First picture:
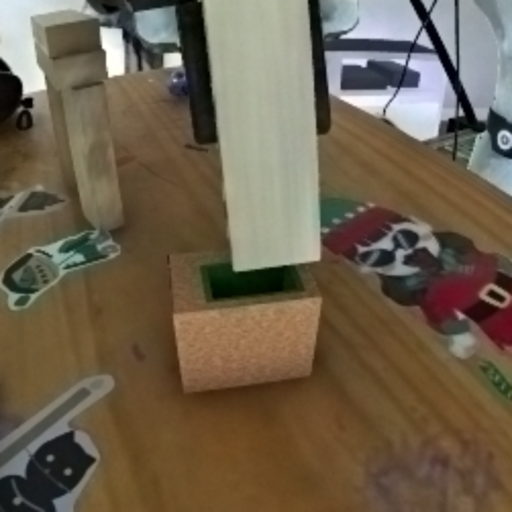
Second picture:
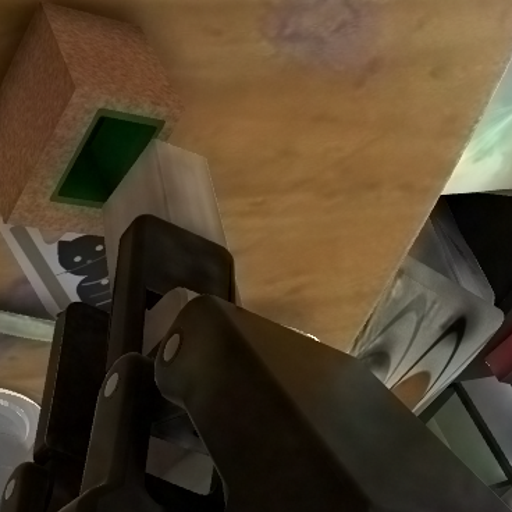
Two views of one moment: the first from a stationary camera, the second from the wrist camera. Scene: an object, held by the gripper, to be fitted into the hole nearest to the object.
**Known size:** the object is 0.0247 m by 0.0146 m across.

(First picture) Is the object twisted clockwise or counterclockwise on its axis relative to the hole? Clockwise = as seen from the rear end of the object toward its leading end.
clockwise

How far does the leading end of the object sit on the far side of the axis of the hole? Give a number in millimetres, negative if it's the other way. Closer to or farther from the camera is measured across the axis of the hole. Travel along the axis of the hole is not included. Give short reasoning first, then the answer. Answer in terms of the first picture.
The first picture: leading end at [273, 255], hole at [251, 278]
The second picture: leading end at [152, 183], hole at [106, 161]
Let g be the gap along the axis, d the offset away from the first picture's camera, and s the offset to the right in the first picture
s ≈ 6.5 mm
In the first picture it looks 6.4 mm out along the axis: 0.78 g + 0.62 d - 0.02 s = 6.4
In the second picture it looks 8.6 mm out along the axis: 0.72 g - 0.57 d - 0.4 s = 8.6
Solving: g = 12.0 mm, d = -4.5 mm
Answer: -4.5

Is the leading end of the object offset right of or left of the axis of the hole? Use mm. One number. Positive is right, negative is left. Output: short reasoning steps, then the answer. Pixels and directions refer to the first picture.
Leading end at [273, 255], hole at [251, 278]
Gap along the axis ≈ 12.1 mm
Pushed straight in, it lands at [272, 288]
Its miss has a component of 21.3 px right
Scale that way ≈ 3.26 px/mm
Offset = 21.3 / 3.26 = 6.5 mm
Answer: 6.5

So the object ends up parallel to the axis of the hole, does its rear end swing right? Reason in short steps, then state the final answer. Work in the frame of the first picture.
Leading end at [273, 255]
50 mm back along its center line: [259, 79]
If it were straight, that would be at [279, 84]
The difference has a component of 20.3 px left
At about 4.1 px/mm, that's 20.3 / 4.1 = 5.0 mm
Its rear end leans asin(5.0 / 50) = 6° that way, so its leading end points right
Answer: yes

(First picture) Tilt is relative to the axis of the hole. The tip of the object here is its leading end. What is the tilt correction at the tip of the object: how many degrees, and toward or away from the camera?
10° away from the camera

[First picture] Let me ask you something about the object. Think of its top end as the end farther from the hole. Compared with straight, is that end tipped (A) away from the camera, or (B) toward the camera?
A
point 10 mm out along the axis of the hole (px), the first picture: [251, 251]
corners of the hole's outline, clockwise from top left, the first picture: [206, 267], [285, 258], [298, 289], [212, 299]
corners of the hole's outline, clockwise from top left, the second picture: [100, 115], [158, 126], [112, 203], [56, 195]
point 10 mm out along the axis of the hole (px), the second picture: [118, 190]
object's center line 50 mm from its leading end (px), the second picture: [183, 358]
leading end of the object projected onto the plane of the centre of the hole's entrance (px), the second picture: [137, 149]

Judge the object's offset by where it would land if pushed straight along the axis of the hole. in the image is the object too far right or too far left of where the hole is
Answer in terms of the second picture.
too far right
